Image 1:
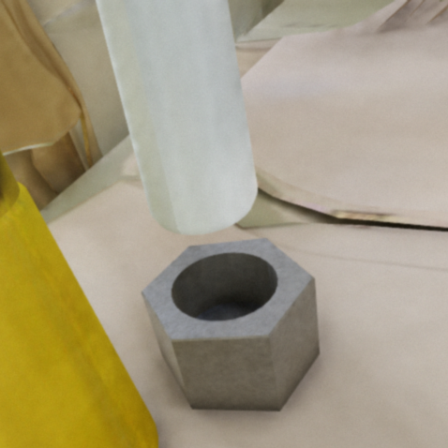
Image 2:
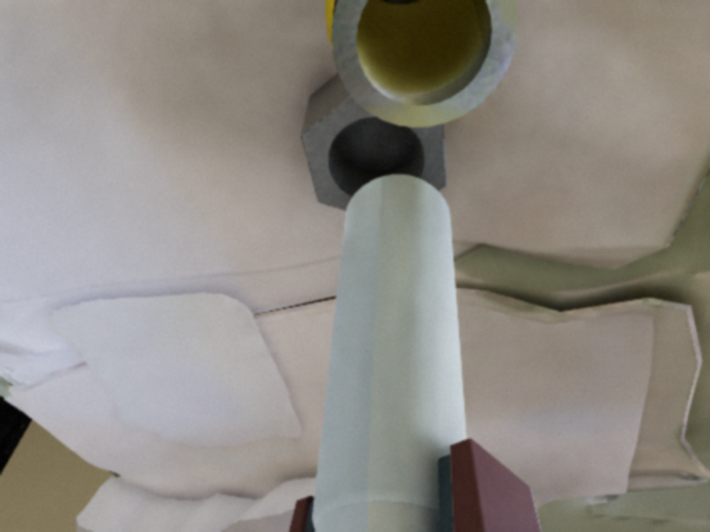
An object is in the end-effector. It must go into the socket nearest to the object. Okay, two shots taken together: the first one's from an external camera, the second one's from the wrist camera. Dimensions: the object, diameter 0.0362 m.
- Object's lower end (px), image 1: (203, 204)
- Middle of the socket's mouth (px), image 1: (223, 284)
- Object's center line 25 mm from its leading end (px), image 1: (189, 137)
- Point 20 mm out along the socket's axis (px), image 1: (213, 237)
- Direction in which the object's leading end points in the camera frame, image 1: [0.26, 0.74, 0.62]
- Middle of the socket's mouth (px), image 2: (376, 162)
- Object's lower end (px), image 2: (397, 215)
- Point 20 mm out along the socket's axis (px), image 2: (376, 190)
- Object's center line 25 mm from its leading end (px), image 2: (396, 260)
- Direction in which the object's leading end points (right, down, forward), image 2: [0.08, -0.63, 0.77]
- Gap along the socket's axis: 28.0 mm
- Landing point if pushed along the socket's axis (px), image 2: (394, 173)
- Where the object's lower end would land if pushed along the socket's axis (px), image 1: (217, 269)
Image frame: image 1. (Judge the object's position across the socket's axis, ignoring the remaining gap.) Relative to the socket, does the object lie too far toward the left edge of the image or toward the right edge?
It lies too far toward the left edge.
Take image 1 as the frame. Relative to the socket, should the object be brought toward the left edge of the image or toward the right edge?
It should be brought toward the right edge.
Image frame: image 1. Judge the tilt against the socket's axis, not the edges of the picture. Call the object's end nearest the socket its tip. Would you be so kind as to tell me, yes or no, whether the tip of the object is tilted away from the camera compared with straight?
Yes
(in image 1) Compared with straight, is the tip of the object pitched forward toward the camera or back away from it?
The tip is pitched back away from the camera.
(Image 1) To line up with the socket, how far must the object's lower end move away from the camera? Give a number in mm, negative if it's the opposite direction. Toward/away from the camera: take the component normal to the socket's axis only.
-9.1
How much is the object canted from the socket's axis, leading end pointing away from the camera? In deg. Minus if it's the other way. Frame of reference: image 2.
3
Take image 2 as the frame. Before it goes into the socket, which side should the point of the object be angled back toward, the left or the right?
It should be angled back toward the left.
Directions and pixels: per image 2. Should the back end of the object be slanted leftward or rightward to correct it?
It should be slanted rightward.
